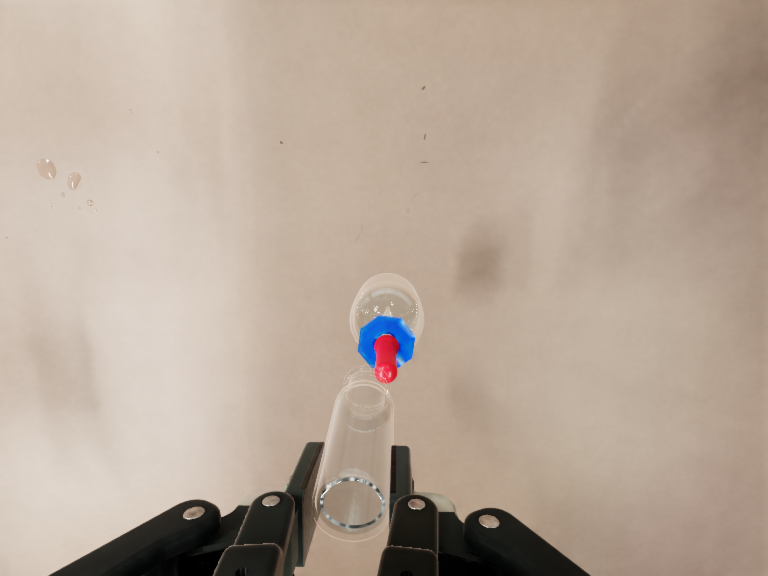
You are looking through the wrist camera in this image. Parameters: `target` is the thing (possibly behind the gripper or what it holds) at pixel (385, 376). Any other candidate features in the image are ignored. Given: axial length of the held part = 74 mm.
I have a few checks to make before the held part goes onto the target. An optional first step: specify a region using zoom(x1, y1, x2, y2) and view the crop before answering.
zoom(310, 320, 410, 420)
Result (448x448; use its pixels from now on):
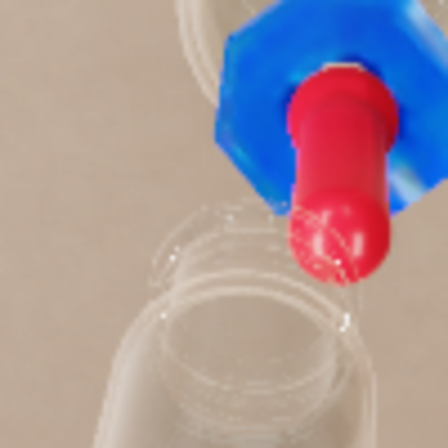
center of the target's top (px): [339, 252]
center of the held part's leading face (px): [256, 287]
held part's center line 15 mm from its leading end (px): [246, 368]
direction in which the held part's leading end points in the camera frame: [0.03, -0.32, 0.95]
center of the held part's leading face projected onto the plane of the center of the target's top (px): [264, 224]

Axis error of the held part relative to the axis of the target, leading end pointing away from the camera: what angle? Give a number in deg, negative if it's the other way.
-6

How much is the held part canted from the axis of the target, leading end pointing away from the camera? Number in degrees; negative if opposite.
-6

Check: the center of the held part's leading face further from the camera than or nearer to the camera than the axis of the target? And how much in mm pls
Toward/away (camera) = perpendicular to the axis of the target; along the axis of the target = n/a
2.7 mm nearer

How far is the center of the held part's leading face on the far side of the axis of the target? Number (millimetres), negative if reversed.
-2.7

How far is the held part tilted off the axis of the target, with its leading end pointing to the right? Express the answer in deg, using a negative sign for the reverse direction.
0
